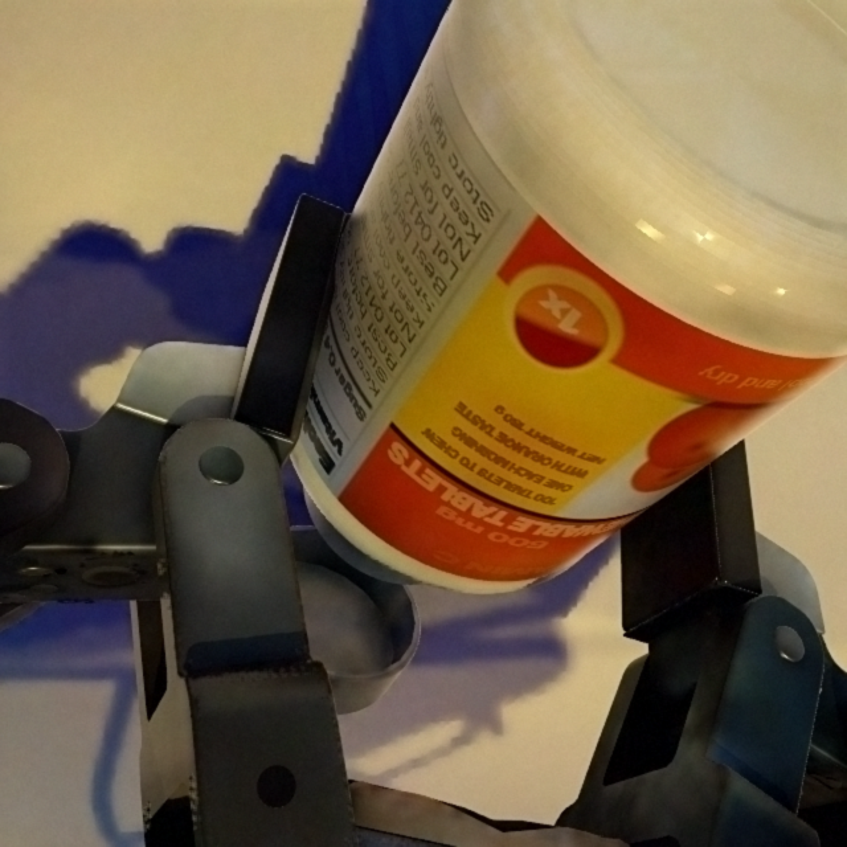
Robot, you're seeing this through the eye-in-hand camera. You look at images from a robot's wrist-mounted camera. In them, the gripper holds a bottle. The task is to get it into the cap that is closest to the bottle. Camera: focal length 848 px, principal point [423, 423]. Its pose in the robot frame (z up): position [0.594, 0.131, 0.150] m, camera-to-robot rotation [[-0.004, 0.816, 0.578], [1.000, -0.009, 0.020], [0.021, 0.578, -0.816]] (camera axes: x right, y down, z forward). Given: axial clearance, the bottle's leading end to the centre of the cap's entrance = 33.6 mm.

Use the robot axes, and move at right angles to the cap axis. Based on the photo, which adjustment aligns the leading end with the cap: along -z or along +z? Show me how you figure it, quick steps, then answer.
Move right ≈ 0.5 mm, along [0.42, 0.84, 0.34]
Move to the far side ≈ 4.5 mm, along [0.15, 0.31, -0.94]
z: 0.5 × 0.34 + 4.5 × -0.94 = -4.1 mm
Final answer: -z
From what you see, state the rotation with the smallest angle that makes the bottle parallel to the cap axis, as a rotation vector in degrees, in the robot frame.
[-9, -17, -2]
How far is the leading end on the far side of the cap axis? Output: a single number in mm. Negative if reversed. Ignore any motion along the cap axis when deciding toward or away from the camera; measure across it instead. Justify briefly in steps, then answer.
Leading end at [396, 493], cap at [334, 597]
Gap along the axis ≈ 33.6 mm
Pushed straight in, it lands at [323, 609]
Its miss has a component of 15.9 px to the near side
Scale that way ≈ 3.54 px/mm
Offset = 15.9 / 3.54 = 4.5 mm
Final answer: -4.5
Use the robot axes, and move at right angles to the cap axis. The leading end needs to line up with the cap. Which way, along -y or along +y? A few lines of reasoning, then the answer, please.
Move right ≈ 0.5 mm, along [0.42, 0.84, 0.34]
Move to the far side ≈ 4.5 mm, along [0.15, 0.31, -0.94]
y: 0.5 × 0.84 + 4.5 × 0.31 = 1.8 mm
Final answer: +y
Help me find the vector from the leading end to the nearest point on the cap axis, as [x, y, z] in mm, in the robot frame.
[0.9, 1.8, -4.1]
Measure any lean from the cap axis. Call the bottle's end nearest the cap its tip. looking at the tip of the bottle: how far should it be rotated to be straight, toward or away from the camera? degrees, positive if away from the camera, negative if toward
-19°
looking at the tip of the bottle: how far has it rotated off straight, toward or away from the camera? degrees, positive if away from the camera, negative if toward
+19°
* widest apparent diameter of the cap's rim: 180 px
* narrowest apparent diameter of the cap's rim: 128 px
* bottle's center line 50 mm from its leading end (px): [533, 326]
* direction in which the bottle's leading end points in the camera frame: [-0.39, 0.51, 0.76]
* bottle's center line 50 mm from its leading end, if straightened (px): [541, 262]
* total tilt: 20 degrees
